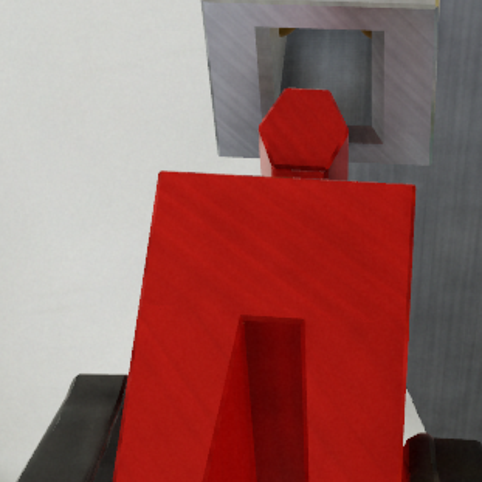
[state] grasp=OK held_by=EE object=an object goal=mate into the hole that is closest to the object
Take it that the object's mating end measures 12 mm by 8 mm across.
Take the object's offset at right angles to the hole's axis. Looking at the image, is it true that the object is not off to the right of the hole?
Yes
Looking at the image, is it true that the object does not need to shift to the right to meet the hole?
No
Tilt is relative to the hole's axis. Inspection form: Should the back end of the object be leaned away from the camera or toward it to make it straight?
The back end should be leaned 4° toward the camera.
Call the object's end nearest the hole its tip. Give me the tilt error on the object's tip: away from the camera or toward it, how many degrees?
Toward the camera, 4°
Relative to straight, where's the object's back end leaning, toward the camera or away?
It's leaning away from the camera.
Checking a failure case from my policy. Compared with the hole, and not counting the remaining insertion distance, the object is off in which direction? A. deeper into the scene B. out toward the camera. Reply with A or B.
A
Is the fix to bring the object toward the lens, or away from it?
Toward the lens, 2.4 mm.
